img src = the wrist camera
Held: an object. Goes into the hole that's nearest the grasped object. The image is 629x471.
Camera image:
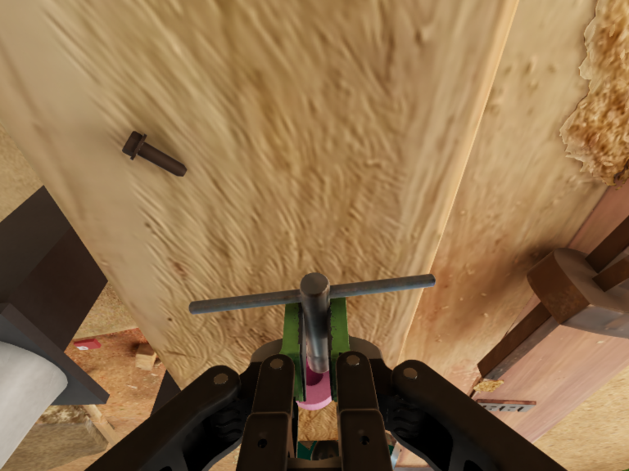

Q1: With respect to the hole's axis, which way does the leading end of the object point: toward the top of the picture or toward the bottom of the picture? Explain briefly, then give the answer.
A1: Leading end at [320, 361]
50 mm back along its center line: [316, 316]
If it were straight, that would be at [319, 337]
The difference has a component of 21.4 px toward the top of the picture
At about 2.11 px/mm, that's 21.4 / 2.11 = 10.1 mm
Its back end leans asin(10.1 / 50) = 12° that way, so its leading end points toward the bottom of the picture
So: down

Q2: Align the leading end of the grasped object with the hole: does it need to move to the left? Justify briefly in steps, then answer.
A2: Leading end at [320, 361], hole at [310, 371]
Gap along the axis ≈ 3.0 mm
Pushed straight in, it lands at [320, 362]
Its miss has a component of 9.7 px to the right
Scale that way ≈ 1.69 px/mm
Offset = 9.7 / 1.69 = 5.7 mm
So: yes

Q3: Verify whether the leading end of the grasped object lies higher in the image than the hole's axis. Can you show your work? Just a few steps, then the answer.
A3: Leading end at [320, 361], hole at [310, 371]
Gap along the axis ≈ 3.0 mm
Pushed straight in, it lands at [320, 362]
Its miss has a component of 8.8 px toward the top of the picture
Scale that way ≈ 1.79 px/mm
Offset = 8.8 / 1.79 = 4.9 mm
So: yes

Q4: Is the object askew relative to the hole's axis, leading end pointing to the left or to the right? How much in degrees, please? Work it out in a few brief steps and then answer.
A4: Leading end at [320, 361]
50 mm back along its center line: [316, 316]
If it were straight, that would be at [319, 337]
The difference has a component of 2.3 px to the left
At about 2.14 px/mm, that's 2.3 / 2.14 = 1.1 mm
Its back end leans asin(1.1 / 50) = 1° that way, so its leading end points to the right
So: 1° right

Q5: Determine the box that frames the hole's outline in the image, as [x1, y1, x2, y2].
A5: [297, 357, 323, 385]

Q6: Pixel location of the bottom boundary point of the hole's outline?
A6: [310, 385]

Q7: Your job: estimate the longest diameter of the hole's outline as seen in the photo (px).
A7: 28

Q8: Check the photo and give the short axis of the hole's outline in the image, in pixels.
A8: 26

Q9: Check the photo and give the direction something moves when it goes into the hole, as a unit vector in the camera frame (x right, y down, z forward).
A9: [0.02, 0.55, 0.84]

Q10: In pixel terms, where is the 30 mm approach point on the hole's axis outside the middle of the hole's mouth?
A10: [308, 360]
